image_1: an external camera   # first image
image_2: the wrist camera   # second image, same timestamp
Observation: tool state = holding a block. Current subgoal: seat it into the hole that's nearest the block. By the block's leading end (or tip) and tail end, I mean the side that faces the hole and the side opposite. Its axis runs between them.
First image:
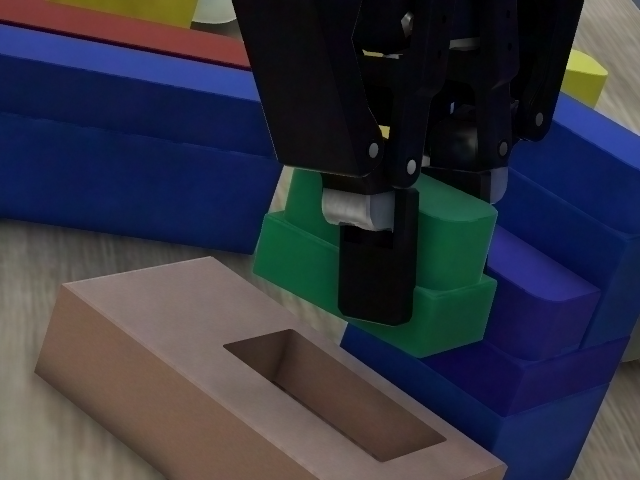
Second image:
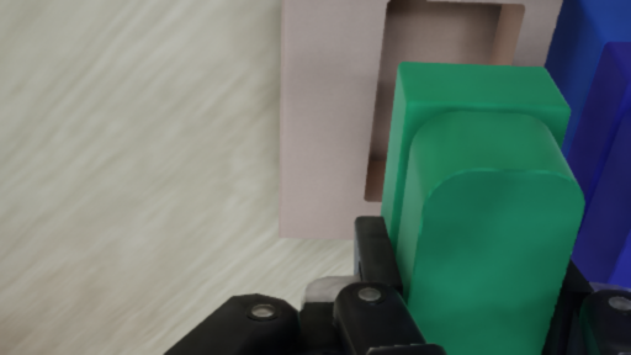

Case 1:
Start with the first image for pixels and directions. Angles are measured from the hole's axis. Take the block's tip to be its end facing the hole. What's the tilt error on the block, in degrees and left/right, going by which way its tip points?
7° right

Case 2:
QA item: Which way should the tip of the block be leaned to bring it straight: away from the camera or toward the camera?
The tip should be leaned 3° away from the camera.

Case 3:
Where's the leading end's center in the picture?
(366, 305)

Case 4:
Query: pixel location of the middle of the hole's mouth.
(334, 392)

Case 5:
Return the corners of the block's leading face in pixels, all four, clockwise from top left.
(249, 271), (318, 256), (484, 340), (418, 360)

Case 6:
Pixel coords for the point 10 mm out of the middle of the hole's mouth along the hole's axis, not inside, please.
(345, 363)

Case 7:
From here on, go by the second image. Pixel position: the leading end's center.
(451, 187)

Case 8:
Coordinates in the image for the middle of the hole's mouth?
(436, 113)

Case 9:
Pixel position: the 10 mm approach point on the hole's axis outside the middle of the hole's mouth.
(441, 136)

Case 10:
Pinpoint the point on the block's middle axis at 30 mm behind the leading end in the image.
(473, 272)

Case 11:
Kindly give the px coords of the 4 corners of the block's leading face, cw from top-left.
(397, 60), (548, 66), (494, 291), (371, 287)

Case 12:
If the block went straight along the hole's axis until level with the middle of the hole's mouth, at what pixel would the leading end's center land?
(434, 113)

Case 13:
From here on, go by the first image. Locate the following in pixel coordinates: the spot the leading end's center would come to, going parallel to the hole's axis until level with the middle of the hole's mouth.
(333, 392)

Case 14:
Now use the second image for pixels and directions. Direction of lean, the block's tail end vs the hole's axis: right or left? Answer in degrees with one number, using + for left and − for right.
-1

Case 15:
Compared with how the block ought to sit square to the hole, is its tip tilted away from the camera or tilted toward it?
Away from the camera

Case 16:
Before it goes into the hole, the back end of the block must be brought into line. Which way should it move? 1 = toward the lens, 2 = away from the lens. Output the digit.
2
